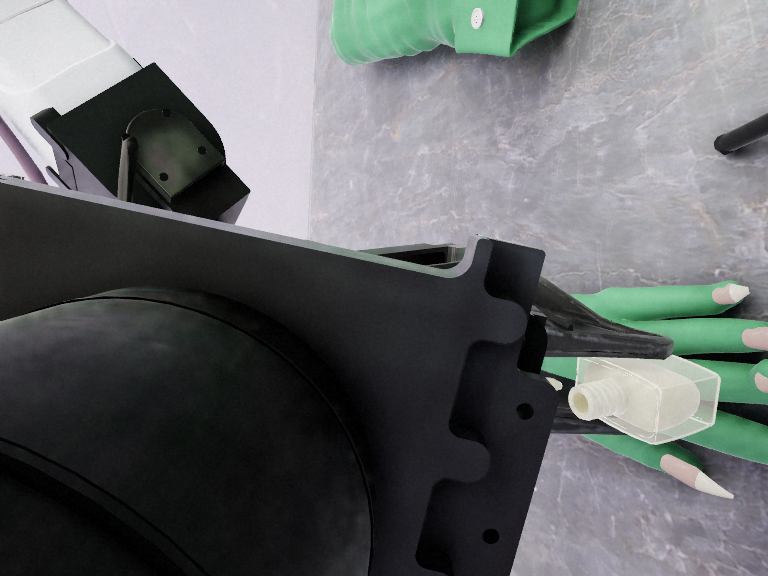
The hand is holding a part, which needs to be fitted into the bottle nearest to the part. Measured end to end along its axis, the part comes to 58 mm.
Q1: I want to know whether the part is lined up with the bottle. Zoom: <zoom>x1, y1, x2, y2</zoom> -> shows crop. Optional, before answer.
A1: <zoom>530, 350, 630, 450</zoom>
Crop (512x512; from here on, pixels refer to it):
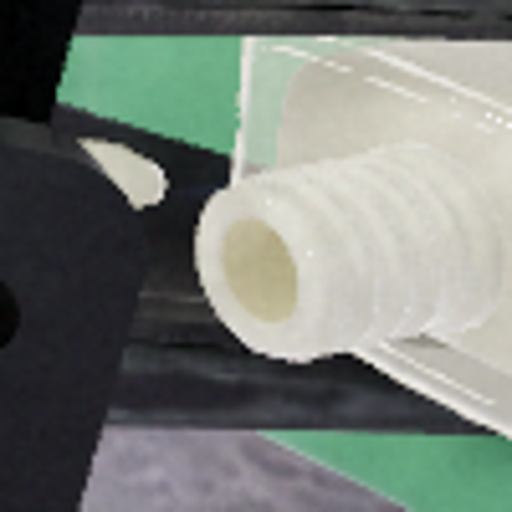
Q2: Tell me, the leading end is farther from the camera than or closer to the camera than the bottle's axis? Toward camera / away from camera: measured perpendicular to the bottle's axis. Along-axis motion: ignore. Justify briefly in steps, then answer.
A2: Leading end at (155, 182), bottle at (255, 270)
Gap along the axis ≈ 3.4 mm
Pushed straight in, it lands at (196, 176)
Its miss has a component of 36.5 px farther from the camera
Scale that way ≈ 10.91 px/mm
Offset = 36.5 / 10.91 = 3.3 mm
Final answer: Farther
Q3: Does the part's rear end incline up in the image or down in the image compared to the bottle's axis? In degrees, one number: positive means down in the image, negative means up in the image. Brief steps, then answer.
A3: Leading end at (155, 182)
10 mm back along its center line: (22, 164)
If it were straight, that would be at (30, 201)
The difference has a component of 38.0 px up in the image
At about 16.4 px/mm, that's 38.0 / 16.4 = 2.3 mm
Its rear end leans asin(2.3 / 10) = 13° that way, so its leading end points down in the image
Final answer: -13
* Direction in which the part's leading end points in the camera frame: [0.93, 0.17, 0.32]
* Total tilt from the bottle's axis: 14 degrees
